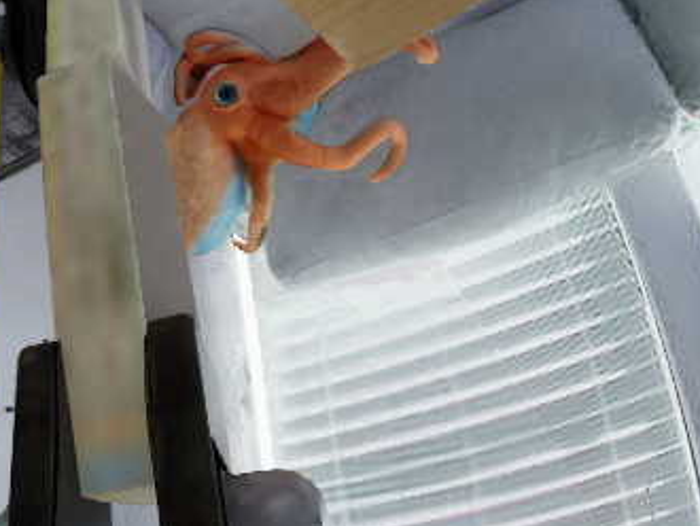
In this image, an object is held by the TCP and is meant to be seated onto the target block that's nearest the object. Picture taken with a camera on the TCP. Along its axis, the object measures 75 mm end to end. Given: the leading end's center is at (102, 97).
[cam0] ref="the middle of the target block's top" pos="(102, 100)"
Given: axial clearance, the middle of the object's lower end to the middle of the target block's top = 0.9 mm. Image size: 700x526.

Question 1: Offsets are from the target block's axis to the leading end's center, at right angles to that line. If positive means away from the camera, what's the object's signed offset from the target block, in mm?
-2.1 mm
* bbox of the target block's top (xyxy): [43, 51, 155, 142]

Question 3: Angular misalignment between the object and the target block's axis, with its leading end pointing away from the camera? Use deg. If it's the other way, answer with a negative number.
0

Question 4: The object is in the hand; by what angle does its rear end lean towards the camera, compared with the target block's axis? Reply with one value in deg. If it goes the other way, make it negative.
0
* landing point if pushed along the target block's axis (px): (102, 93)
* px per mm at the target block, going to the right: 5.0

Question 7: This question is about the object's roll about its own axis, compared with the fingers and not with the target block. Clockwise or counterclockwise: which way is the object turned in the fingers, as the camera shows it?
counterclockwise

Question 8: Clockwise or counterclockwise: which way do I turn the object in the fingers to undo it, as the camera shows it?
clockwise
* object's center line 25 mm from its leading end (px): (115, 208)

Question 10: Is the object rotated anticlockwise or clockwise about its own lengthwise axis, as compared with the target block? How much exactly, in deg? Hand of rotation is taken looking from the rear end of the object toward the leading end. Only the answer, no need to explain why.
anticlockwise, 10°
